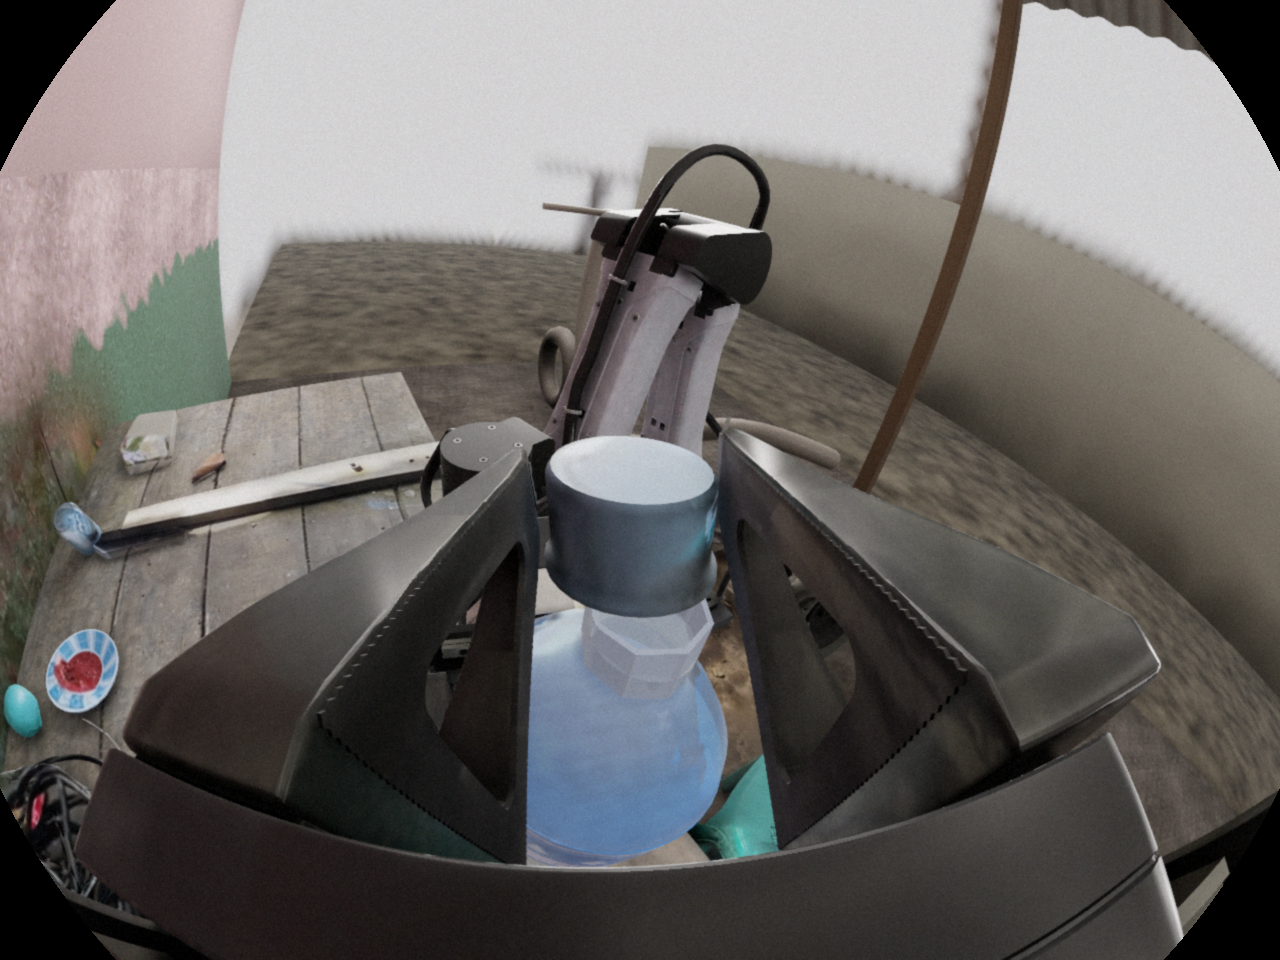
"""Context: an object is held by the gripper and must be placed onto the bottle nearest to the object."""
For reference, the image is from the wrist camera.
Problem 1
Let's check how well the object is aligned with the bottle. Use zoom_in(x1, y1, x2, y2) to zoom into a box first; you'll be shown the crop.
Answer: zoom_in(380, 370, 740, 730)
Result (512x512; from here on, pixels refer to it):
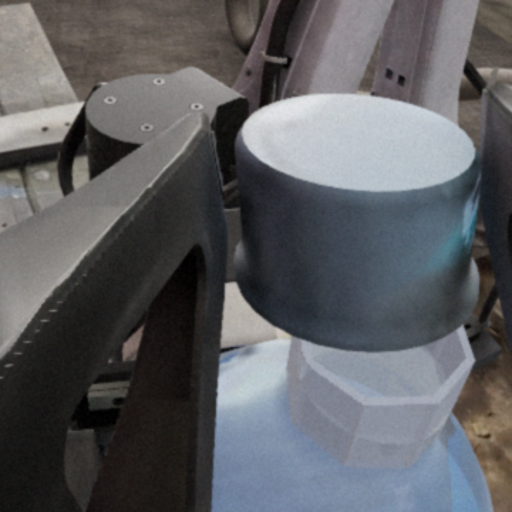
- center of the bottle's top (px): (388, 334)
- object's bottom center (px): (356, 272)
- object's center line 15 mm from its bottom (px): (364, 177)
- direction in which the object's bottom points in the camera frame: [-0.08, 0.89, 0.44]
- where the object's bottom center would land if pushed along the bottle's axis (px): (340, 332)
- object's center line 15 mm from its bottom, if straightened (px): (378, 186)

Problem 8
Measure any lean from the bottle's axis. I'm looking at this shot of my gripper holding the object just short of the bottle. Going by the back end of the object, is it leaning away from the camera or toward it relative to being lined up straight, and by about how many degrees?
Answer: Away from the camera, 5°

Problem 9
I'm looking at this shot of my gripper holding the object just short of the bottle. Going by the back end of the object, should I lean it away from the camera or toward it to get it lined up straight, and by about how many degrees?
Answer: Toward the camera, 5°

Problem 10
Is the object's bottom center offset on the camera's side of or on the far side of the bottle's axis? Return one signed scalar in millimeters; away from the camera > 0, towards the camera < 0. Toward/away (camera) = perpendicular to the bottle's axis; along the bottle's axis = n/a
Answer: -2

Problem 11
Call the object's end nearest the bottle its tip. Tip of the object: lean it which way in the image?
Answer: Left

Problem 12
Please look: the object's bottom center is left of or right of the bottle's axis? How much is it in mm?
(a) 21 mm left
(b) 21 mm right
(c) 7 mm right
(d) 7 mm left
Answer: d

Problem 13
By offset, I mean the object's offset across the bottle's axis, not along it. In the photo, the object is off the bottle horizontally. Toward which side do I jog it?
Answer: The right side
